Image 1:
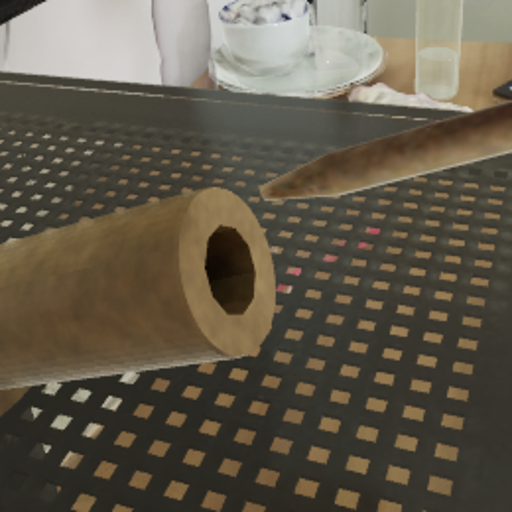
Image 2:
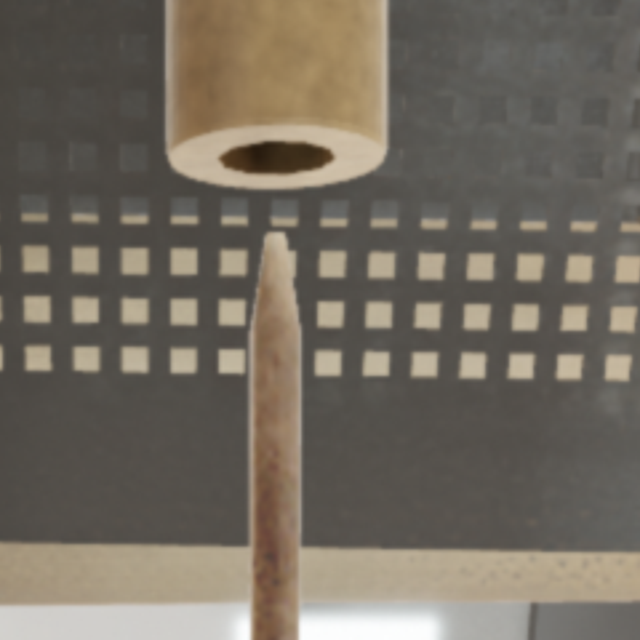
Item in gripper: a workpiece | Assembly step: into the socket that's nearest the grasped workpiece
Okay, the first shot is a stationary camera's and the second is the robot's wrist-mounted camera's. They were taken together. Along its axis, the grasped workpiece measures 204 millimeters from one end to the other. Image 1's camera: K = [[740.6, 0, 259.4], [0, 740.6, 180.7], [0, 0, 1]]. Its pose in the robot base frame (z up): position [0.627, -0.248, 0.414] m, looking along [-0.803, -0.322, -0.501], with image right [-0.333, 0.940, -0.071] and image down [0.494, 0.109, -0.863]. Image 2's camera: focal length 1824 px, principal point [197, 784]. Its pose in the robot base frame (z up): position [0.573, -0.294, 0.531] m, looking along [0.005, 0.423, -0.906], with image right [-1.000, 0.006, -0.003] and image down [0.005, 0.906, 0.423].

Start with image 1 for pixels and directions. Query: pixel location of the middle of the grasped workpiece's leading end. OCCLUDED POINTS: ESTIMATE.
[264, 192]
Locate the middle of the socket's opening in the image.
[231, 269]
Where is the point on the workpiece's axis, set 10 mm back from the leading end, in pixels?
[353, 169]
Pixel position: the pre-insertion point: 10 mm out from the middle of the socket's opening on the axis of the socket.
[310, 253]
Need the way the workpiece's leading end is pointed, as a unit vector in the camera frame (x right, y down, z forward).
[-0.84, 0.23, 0.50]
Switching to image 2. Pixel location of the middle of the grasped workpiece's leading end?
[275, 234]
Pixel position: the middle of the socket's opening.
[276, 158]
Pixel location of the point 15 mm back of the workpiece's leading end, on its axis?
[274, 417]
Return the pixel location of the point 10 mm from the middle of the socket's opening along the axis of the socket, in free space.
[277, 275]
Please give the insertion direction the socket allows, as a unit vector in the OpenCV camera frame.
[0.00, -1.00, -0.05]
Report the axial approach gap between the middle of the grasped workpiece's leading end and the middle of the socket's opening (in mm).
9
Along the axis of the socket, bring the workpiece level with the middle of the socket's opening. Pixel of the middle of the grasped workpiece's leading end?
[275, 129]
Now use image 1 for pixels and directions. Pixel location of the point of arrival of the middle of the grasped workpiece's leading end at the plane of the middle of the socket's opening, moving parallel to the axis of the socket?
[196, 210]
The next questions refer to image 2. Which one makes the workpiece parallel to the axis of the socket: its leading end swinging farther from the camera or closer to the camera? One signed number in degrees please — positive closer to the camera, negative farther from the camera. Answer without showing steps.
0
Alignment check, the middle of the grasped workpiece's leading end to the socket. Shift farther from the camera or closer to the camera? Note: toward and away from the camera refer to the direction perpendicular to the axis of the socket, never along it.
Farther
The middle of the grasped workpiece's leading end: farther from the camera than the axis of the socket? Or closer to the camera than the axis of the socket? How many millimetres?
8 mm closer
